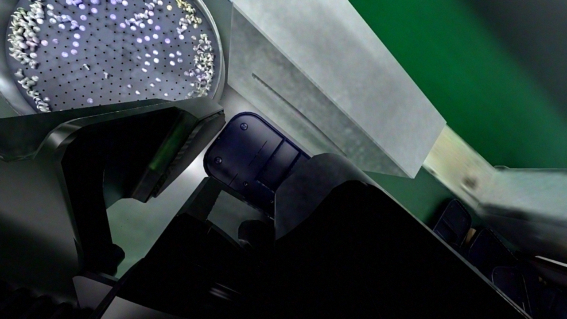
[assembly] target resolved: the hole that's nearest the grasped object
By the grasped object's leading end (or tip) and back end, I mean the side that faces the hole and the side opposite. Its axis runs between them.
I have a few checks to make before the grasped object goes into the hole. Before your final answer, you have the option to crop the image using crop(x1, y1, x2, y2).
crop(220, 30, 430, 240)
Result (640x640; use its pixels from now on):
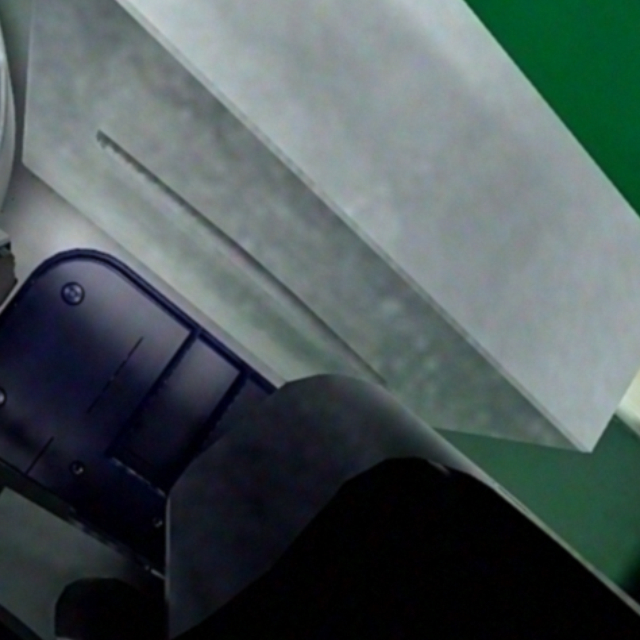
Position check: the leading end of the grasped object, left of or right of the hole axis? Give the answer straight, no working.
right
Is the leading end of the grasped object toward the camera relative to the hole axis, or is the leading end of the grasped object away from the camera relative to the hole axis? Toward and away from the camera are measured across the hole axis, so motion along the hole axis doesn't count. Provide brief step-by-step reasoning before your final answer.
Leading end at (224, 345), hole at (259, 274)
Gap along the axis ≈ 12.6 mm
Pushed straight in, it lands at (261, 292)
Its miss has a component of 12.9 px away from the camera
Scale that way ≈ 1.95 px/mm
Offset = 12.9 / 1.95 = 6.6 mm
Answer: away
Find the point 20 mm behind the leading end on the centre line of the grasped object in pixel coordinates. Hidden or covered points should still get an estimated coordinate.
(162, 434)
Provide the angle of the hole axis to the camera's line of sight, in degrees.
69 degrees
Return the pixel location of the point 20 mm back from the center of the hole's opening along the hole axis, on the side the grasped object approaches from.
(195, 365)
